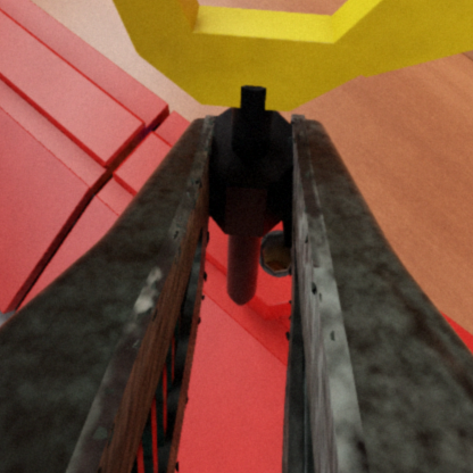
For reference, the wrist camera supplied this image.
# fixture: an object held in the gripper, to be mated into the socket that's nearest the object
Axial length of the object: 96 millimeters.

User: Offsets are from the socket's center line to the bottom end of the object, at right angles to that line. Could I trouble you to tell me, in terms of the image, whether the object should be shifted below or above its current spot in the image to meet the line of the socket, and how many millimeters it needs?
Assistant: Above, 15.8 mm
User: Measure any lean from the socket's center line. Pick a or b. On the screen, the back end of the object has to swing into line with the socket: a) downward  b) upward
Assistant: a
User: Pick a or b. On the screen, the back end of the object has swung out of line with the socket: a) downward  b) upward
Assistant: b
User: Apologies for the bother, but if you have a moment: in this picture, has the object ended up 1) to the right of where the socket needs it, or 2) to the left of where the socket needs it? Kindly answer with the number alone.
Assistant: 2
